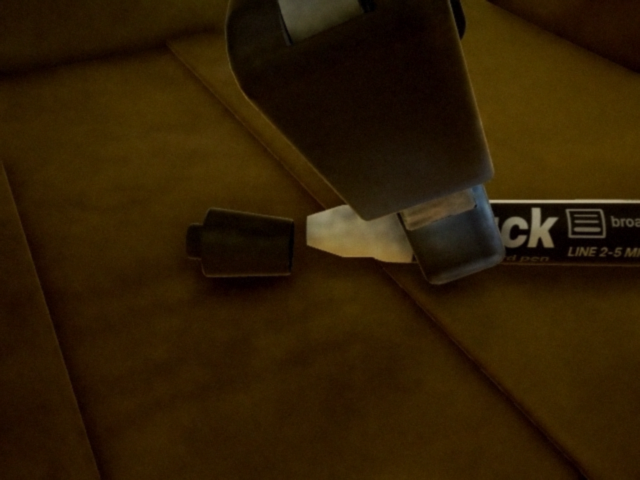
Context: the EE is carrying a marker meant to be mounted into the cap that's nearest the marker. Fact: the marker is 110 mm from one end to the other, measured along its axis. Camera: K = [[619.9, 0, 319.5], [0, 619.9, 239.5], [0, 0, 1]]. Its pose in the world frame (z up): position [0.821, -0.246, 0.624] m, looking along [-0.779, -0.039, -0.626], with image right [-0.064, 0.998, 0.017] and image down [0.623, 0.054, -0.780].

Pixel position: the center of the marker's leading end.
(307, 230)
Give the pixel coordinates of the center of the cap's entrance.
(290, 247)
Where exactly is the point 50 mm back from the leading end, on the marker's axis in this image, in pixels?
(488, 231)
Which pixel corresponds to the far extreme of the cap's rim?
(292, 246)
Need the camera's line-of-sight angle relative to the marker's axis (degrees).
87°
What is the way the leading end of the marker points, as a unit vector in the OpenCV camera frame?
[-1.00, -0.01, 0.03]
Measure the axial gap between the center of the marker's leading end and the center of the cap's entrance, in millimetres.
4.2 mm
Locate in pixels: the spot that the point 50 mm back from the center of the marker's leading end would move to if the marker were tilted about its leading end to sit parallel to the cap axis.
(488, 241)
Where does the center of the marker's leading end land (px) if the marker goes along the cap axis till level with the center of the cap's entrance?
(292, 229)
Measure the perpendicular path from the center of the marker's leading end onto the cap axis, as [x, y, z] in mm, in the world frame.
[5.5, 0.0, -1.8]
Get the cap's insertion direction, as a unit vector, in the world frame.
[0.00, -1.00, 0.01]
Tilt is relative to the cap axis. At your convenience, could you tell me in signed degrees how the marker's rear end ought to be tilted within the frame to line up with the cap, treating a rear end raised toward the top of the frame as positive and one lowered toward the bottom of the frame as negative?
-3°
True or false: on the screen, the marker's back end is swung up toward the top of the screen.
True
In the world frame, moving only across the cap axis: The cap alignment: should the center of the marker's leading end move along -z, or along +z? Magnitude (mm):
-z, 1.8 mm
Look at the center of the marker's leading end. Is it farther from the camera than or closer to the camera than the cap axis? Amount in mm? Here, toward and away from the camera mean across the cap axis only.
Unclear from this view: probably between 0.0 mm and 15.0 mm farther. A closer look or another angle would help.
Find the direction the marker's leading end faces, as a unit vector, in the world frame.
[0.04, -1.00, -0.03]
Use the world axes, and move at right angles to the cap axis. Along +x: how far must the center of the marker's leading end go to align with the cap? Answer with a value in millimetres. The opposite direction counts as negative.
5.5
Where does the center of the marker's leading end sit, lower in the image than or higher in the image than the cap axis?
higher
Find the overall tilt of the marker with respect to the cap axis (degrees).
3°
